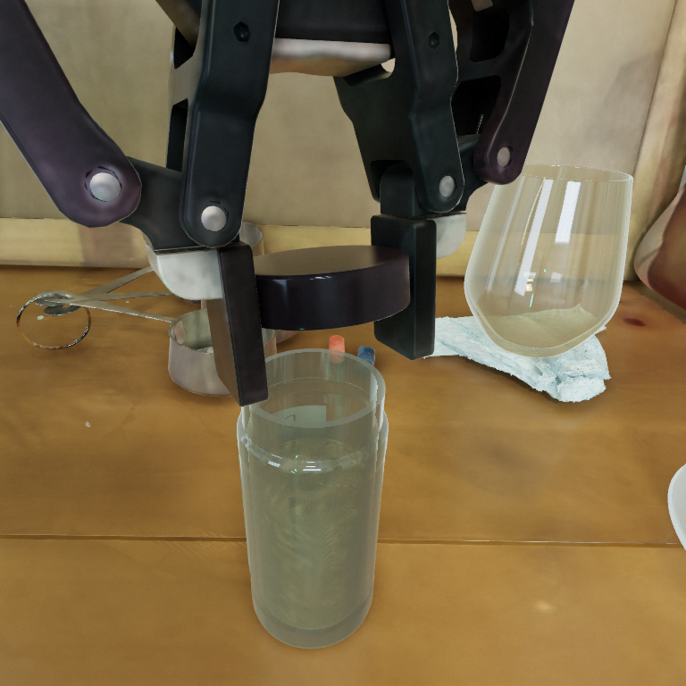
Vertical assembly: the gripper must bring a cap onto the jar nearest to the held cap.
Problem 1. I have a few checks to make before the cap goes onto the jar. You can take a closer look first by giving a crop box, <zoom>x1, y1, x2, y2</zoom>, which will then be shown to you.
<zoom>140, 160, 450, 470</zoom>
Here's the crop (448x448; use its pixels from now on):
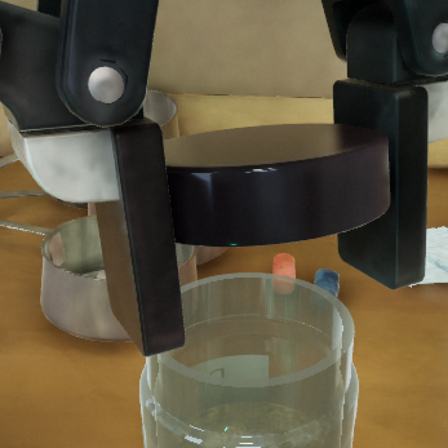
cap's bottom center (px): (265, 209)
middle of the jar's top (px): (250, 322)
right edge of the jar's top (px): (354, 322)
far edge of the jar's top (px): (251, 272)
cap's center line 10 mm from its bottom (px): (260, 153)
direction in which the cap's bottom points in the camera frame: [0.07, 0.94, 0.33]
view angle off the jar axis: 57 degrees
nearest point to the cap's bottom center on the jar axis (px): (249, 223)
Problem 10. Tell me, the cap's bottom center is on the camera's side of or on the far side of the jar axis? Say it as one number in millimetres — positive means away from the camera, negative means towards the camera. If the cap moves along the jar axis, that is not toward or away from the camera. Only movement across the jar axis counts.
6.0
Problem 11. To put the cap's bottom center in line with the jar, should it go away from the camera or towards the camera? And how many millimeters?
6.0 mm towards
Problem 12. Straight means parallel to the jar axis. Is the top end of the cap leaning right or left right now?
Left
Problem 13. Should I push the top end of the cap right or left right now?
Right
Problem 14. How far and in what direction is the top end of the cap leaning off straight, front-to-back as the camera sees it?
9° away from the camera
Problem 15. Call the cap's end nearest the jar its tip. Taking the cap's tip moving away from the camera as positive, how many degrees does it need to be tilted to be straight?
9°
